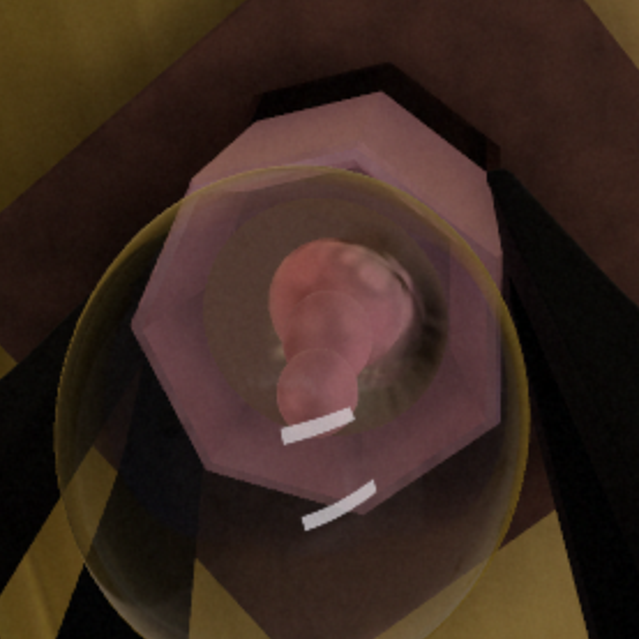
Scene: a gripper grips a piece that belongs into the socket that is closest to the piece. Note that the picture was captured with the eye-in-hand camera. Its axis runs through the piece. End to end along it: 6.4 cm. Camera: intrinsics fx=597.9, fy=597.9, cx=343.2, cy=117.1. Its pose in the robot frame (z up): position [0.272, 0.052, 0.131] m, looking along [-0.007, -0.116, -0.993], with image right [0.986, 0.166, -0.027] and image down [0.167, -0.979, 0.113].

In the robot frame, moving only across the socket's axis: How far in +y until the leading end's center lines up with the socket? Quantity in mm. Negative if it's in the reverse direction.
2.5
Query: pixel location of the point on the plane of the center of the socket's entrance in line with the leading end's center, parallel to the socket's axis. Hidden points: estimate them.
[351, 230]
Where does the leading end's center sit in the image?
[351, 235]
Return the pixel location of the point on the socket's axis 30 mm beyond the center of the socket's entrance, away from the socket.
[354, 285]
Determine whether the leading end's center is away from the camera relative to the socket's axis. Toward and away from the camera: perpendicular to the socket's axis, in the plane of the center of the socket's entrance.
yes
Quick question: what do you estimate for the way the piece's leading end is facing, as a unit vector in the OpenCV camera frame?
[0.12, -0.11, 0.99]
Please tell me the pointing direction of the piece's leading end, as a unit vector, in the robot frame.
[0.09, 0.01, -1.00]
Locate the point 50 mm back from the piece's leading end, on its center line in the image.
[286, 411]
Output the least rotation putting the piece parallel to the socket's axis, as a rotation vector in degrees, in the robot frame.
[-1, 5, 0]
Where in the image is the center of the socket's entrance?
[356, 217]
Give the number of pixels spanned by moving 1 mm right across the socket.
5.8
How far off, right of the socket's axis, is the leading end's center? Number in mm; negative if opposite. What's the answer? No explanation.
-0.7
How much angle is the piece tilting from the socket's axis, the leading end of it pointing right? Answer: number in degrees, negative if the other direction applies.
5
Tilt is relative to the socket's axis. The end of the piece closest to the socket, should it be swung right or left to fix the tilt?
It should be swung left.
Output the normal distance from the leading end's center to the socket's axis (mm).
2.5 mm
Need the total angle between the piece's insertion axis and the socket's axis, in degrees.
5°
